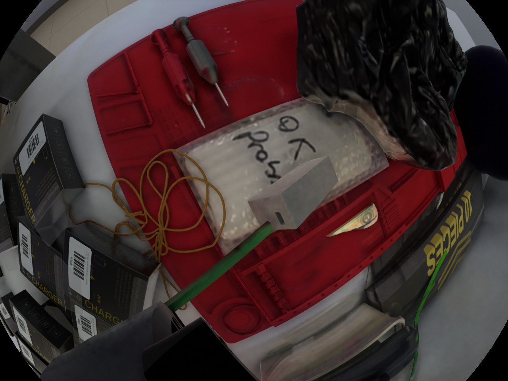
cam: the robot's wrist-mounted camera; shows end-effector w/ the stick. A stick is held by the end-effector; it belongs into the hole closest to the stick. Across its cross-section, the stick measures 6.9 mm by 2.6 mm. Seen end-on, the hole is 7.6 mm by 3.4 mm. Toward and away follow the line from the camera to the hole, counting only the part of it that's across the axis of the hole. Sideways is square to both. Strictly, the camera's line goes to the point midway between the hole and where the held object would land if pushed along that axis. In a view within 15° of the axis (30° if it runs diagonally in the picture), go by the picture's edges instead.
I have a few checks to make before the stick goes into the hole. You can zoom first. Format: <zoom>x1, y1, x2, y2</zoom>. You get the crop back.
<zoom>200, 180, 300, 280</zoom>
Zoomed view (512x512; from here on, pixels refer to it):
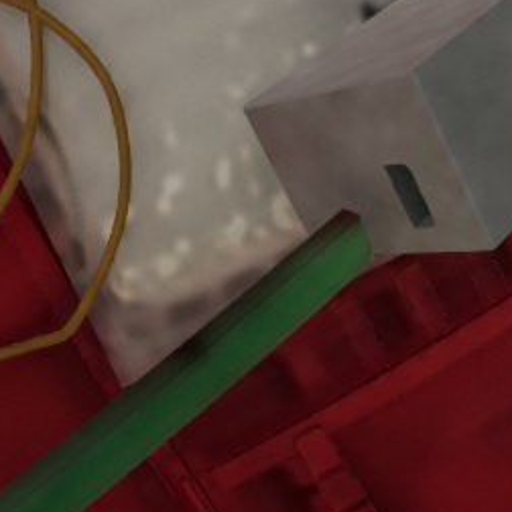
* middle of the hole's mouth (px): (410, 196)
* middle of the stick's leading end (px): (366, 232)
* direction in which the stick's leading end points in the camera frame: [0.65, -0.42, 0.63]
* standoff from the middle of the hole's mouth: 2.9 mm
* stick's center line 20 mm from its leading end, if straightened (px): (235, 347)
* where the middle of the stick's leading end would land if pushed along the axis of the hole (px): (382, 218)
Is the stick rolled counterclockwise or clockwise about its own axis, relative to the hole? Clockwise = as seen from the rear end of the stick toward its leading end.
clockwise
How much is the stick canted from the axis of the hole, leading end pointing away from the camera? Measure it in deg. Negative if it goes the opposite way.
1
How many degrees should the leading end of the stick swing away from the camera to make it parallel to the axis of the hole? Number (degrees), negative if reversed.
-1
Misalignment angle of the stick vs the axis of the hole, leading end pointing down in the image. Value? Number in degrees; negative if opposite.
0
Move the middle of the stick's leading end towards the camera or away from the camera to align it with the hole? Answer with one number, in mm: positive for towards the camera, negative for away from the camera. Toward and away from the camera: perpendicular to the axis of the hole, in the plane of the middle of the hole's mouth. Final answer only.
6.0
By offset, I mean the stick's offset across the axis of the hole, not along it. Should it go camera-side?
Yes.
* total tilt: 1°
